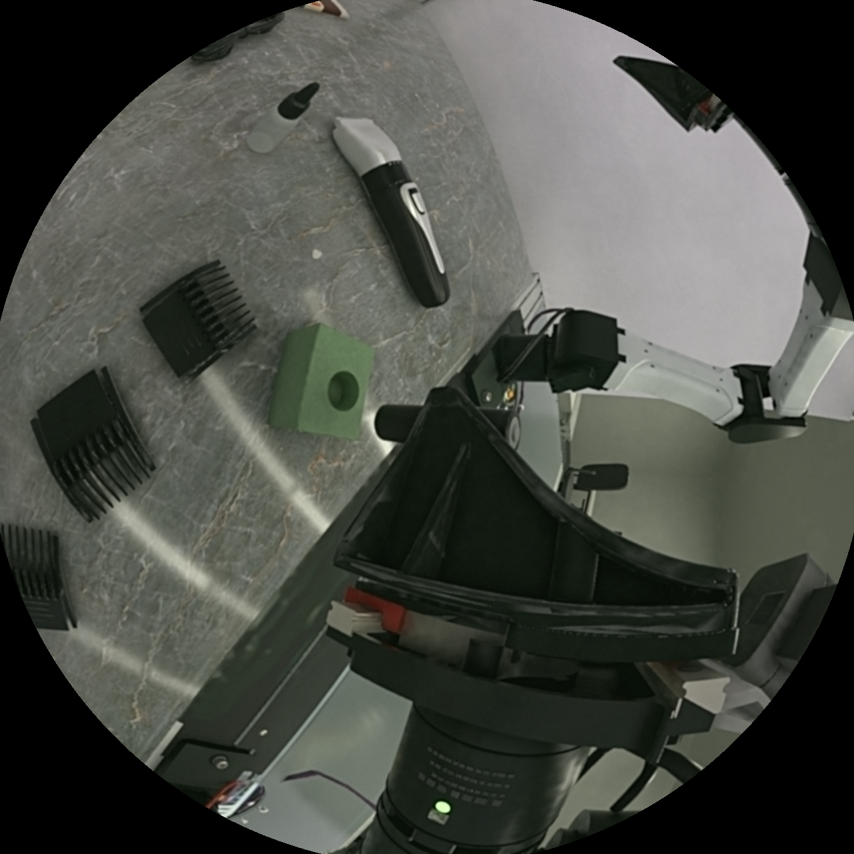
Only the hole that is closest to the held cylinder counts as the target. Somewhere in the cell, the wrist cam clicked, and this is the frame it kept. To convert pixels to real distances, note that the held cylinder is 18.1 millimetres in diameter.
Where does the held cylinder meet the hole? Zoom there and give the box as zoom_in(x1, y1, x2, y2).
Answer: zoom_in(300, 330, 480, 510)
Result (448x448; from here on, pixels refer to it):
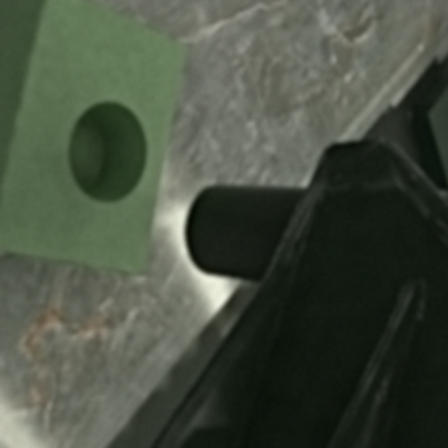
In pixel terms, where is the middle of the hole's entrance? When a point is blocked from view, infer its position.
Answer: x=109, y=151
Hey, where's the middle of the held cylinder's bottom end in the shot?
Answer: x=213, y=229
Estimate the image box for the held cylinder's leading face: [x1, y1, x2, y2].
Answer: [180, 183, 243, 276]
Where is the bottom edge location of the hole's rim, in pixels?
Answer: x=106, y=203
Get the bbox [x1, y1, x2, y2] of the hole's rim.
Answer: [68, 100, 147, 202]
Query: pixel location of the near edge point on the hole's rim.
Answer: x=68, y=148
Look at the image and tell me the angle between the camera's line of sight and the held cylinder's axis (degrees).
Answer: 48°
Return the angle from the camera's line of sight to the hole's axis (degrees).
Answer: 38°
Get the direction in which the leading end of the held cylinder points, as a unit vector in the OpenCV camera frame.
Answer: [-0.82, -0.07, 0.56]
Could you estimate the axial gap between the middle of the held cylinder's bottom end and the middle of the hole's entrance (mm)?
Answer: 21 mm
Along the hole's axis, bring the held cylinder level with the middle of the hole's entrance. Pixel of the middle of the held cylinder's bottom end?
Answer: x=143, y=222
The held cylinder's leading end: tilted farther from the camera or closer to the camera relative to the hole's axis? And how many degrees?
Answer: Closer, 1°
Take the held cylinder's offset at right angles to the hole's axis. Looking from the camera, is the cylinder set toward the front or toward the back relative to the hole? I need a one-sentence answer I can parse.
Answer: It is set toward the back.
